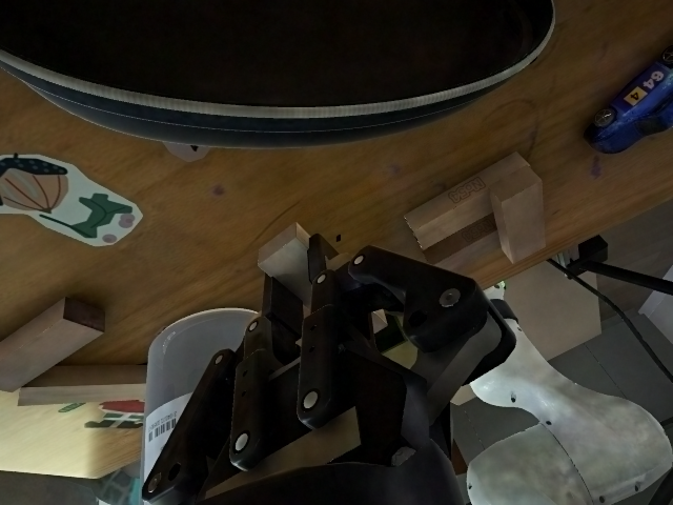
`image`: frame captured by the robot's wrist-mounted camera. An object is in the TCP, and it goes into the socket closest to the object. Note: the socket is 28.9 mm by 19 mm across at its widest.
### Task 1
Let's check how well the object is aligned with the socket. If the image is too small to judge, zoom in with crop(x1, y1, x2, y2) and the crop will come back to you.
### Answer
crop(240, 190, 460, 410)
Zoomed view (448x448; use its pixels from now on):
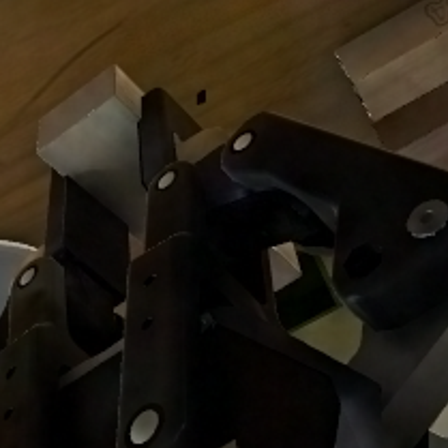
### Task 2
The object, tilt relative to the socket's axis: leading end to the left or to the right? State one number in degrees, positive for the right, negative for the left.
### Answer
13.3
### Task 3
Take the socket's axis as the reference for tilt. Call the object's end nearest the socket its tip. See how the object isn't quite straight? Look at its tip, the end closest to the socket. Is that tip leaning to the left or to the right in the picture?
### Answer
Right
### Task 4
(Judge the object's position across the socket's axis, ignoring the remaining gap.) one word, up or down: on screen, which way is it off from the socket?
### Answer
up
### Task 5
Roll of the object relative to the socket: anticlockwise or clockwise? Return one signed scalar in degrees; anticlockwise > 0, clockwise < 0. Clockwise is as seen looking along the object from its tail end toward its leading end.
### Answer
-1.7
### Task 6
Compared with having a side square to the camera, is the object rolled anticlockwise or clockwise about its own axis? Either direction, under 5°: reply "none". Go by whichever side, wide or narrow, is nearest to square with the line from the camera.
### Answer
clockwise
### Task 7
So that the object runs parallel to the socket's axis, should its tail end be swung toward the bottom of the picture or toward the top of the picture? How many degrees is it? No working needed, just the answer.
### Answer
15.8° down
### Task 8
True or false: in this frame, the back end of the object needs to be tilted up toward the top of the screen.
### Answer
False
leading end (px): [261, 279]
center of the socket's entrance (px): [278, 299]
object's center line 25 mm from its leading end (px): [207, 229]
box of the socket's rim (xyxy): [224, 248, 336, 352]
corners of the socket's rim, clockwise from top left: [224, 294], [310, 248], [336, 305], [246, 352]
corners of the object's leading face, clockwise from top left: [223, 282], [292, 240], [302, 275], [230, 319]
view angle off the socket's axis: 27.4°
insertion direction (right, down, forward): [0.43, 0.47, 0.77]
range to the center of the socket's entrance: 24.8 cm
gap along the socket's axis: 11.0 mm
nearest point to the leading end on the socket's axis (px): [264, 287]
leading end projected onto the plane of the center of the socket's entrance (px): [275, 292]
